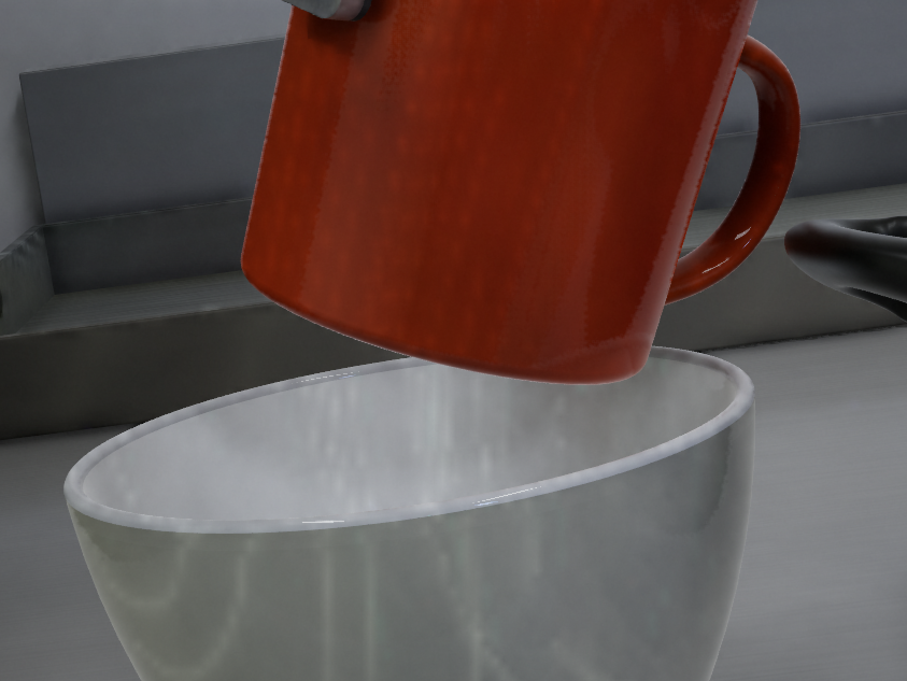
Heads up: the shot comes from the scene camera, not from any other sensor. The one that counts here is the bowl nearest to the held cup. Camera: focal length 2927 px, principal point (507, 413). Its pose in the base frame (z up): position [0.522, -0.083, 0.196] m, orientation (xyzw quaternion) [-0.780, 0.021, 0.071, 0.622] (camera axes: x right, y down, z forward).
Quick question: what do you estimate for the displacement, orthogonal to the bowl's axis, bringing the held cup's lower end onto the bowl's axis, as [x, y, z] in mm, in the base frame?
[-8.9, -2.1, 0.0]
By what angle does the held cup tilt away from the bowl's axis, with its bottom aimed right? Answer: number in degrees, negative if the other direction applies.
-22
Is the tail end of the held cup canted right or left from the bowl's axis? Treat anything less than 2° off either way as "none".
right
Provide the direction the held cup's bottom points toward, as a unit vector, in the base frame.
[-0.37, 0.00, -0.93]
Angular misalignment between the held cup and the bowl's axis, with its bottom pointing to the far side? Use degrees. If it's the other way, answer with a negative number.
3
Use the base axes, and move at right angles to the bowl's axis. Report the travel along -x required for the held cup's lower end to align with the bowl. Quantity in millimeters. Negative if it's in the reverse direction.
8.9
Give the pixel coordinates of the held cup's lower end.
(441, 321)
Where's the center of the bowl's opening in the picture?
(408, 424)
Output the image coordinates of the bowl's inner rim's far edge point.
(401, 360)
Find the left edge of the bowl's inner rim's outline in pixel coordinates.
(79, 472)
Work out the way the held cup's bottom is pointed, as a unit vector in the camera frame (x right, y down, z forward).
[-0.24, 0.94, 0.23]
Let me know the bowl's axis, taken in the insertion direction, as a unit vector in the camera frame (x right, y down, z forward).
[0.14, 0.97, 0.22]
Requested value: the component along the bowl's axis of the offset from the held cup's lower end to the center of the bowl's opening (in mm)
18.4 mm
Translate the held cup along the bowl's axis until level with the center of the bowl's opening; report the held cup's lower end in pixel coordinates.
(455, 416)
